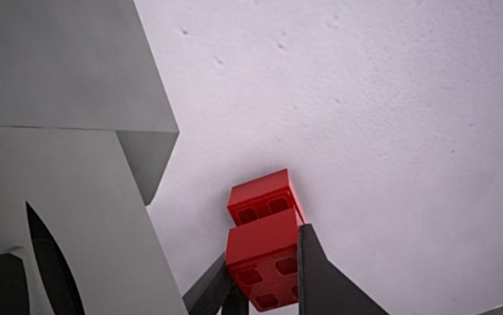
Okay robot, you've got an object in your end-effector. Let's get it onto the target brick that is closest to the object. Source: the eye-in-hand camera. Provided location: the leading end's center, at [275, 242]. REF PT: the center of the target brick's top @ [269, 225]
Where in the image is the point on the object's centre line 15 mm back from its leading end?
[276, 271]

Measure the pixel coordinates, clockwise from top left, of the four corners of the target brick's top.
[229, 210], [287, 190], [308, 240], [252, 257]

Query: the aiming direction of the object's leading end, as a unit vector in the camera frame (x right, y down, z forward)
[0.03, -0.48, 0.88]

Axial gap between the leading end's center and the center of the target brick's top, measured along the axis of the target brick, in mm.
6.7 mm

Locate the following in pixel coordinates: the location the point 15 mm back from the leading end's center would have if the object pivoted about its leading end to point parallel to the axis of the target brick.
[275, 267]

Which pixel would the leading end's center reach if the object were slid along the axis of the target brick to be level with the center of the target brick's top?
[274, 233]

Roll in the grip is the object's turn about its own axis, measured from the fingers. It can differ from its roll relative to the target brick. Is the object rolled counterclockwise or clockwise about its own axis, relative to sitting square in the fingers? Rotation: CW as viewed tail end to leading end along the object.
Counterclockwise

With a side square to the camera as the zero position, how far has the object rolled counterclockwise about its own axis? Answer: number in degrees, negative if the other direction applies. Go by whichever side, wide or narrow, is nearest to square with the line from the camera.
22

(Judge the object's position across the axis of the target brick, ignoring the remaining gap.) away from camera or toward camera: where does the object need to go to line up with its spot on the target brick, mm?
toward camera, 4.0 mm

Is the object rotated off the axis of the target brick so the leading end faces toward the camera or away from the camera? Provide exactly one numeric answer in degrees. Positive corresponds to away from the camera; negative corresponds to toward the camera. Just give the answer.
-8

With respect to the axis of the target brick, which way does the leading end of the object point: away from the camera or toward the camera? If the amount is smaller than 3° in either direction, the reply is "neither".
Toward
